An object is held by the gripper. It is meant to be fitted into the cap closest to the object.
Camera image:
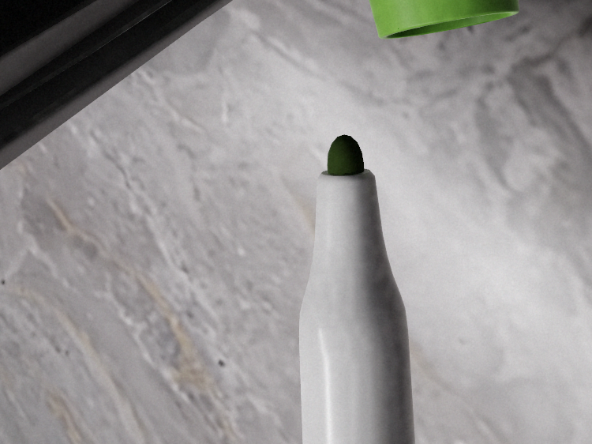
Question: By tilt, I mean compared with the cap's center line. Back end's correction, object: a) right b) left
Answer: a
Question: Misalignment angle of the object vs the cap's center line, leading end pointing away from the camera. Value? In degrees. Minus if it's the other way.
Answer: -7
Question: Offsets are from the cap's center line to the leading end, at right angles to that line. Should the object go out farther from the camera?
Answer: Yes
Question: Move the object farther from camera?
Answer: Yes
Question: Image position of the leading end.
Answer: x=344, y=134
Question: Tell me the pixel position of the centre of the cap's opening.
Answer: x=449, y=25
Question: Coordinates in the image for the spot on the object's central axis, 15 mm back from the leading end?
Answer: x=354, y=339
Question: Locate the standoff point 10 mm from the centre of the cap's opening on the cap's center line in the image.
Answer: x=471, y=155
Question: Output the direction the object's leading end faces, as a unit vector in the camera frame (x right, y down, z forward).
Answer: [-0.04, -0.97, -0.22]
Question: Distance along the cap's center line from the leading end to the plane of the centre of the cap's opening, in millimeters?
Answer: 7 mm
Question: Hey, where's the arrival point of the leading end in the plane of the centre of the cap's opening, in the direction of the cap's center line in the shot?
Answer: x=326, y=40
